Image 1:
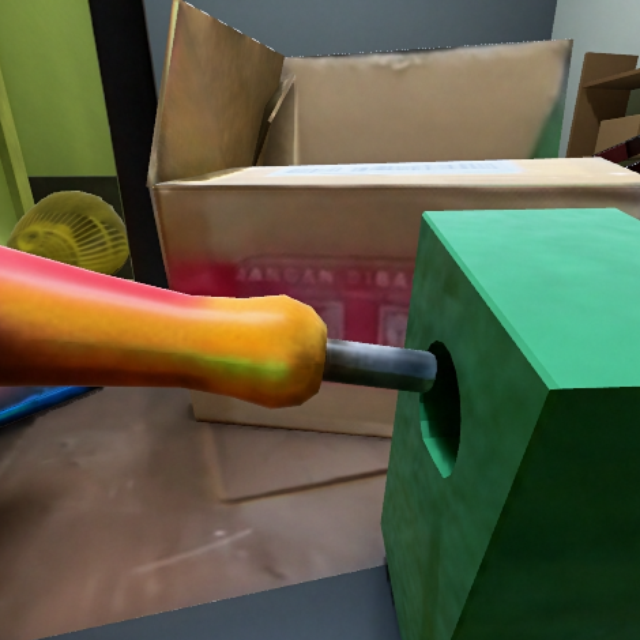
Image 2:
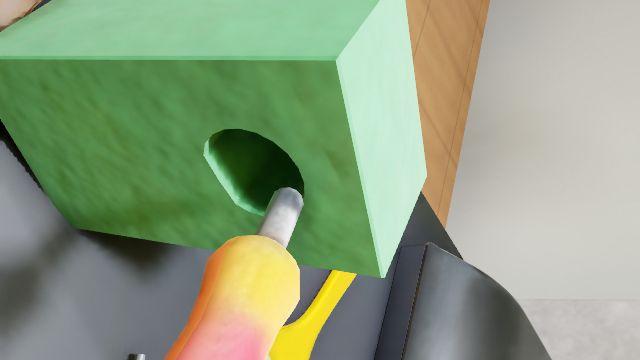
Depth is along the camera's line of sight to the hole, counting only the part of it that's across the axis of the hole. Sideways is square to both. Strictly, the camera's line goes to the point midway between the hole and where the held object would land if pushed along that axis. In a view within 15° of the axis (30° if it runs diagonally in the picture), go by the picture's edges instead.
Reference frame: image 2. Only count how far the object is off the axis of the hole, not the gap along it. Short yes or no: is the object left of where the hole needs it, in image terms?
No
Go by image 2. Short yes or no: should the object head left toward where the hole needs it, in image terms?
Yes
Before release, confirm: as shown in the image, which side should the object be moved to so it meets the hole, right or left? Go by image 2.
Left
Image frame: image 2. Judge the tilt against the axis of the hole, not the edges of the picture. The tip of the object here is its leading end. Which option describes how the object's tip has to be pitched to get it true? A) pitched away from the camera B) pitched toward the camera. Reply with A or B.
B
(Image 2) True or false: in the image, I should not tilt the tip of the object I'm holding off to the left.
True
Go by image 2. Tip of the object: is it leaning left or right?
Left.
